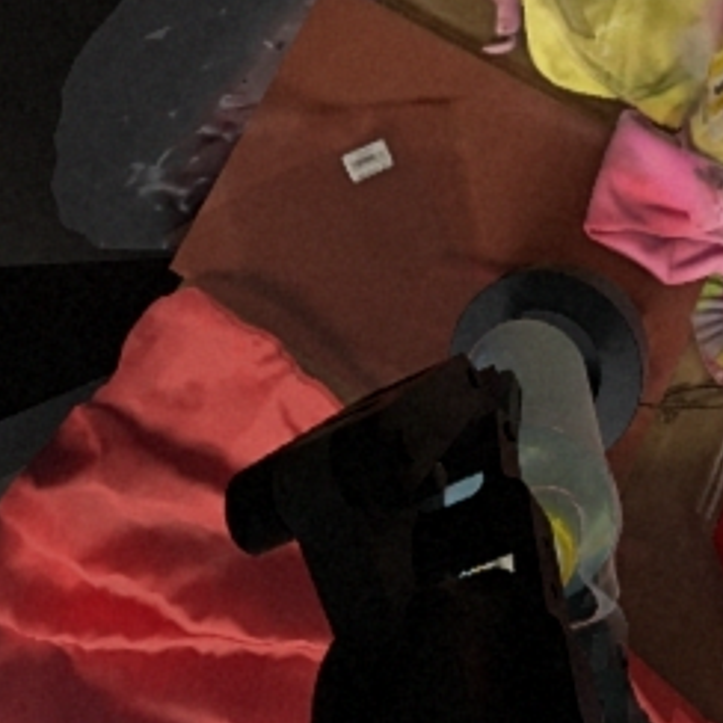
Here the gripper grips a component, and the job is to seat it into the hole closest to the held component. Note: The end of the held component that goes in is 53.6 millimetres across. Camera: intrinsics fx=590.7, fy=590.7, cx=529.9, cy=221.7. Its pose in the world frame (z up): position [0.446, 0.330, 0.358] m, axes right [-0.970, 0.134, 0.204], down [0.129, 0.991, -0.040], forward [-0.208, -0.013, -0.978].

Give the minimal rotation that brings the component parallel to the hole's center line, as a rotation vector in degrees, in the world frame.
[7, 15, -4]
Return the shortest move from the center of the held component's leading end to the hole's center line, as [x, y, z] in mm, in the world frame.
[-1.4, 3.6, 0.8]
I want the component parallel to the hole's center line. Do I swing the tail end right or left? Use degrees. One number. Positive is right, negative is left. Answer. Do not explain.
-15.9
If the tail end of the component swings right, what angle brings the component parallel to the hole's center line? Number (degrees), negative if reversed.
-15.9
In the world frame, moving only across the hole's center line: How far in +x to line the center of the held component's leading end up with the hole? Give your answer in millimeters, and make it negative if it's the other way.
-1
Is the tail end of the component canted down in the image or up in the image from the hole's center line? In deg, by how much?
5.8° down
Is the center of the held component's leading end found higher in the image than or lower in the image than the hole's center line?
higher
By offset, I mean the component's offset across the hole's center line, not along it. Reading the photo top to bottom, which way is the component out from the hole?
Toward the top
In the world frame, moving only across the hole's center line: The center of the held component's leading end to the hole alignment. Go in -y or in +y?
+y
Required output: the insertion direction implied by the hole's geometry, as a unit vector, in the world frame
[-0.46, 0.00, -0.89]
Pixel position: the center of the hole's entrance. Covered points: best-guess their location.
(540, 370)
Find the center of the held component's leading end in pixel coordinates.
(525, 374)
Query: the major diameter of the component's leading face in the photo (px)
115
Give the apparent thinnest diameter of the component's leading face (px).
110
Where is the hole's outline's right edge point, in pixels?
(601, 374)
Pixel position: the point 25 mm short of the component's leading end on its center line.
(525, 397)
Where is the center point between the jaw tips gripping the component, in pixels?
(524, 472)
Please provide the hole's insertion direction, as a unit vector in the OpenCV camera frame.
[0.27, -0.02, 0.96]
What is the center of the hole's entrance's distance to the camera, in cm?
29.2 cm
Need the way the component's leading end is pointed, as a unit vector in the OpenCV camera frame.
[-0.01, -0.13, 0.99]
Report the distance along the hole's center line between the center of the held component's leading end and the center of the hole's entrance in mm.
Unclear at this size: probably 0 to 31 mm. A closer look would help.
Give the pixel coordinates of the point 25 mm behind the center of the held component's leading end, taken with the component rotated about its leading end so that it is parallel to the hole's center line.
(508, 391)
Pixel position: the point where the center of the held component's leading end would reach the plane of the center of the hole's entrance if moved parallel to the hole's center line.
(536, 363)
